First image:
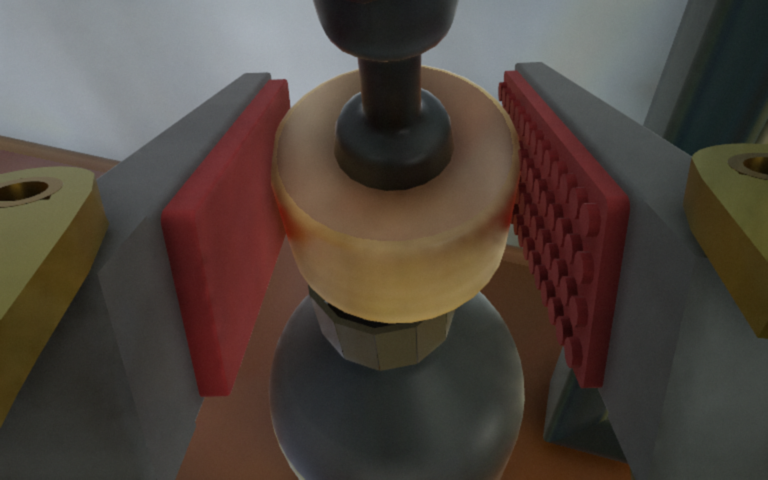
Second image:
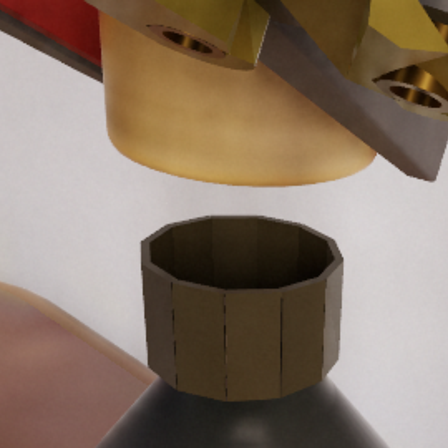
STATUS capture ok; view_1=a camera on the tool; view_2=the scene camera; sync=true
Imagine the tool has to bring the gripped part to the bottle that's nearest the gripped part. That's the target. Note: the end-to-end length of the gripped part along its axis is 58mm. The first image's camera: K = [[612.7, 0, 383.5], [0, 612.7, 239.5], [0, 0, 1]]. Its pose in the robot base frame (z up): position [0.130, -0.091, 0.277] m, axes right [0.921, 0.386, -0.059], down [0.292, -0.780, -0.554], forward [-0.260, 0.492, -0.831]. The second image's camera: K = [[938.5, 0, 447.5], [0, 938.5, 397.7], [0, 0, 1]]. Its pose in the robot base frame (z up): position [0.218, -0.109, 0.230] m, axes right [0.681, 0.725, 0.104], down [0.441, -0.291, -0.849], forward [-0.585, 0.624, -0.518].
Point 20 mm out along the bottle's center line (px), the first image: (373, 205)
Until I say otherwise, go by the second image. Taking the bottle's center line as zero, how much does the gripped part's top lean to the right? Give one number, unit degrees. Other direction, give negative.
0.9
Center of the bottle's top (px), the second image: (242, 250)
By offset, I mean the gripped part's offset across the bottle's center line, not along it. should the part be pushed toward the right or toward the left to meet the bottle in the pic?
toward the left
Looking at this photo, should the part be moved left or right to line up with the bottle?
It should be moved left.
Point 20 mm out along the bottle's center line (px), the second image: (241, 124)
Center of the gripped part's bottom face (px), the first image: (398, 230)
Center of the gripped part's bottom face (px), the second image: (246, 145)
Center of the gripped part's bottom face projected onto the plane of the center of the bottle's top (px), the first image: (401, 283)
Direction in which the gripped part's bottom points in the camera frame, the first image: [0.05, 0.56, 0.83]
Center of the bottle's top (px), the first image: (380, 263)
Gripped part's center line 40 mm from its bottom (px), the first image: (388, 42)
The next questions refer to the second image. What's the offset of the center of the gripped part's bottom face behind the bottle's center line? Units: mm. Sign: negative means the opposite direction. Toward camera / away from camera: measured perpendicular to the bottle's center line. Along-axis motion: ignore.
-6.4
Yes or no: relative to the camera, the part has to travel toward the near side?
No
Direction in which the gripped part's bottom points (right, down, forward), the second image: [-0.12, 0.85, 0.51]
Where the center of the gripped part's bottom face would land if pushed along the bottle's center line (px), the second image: (247, 267)
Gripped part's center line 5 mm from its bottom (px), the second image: (246, 110)
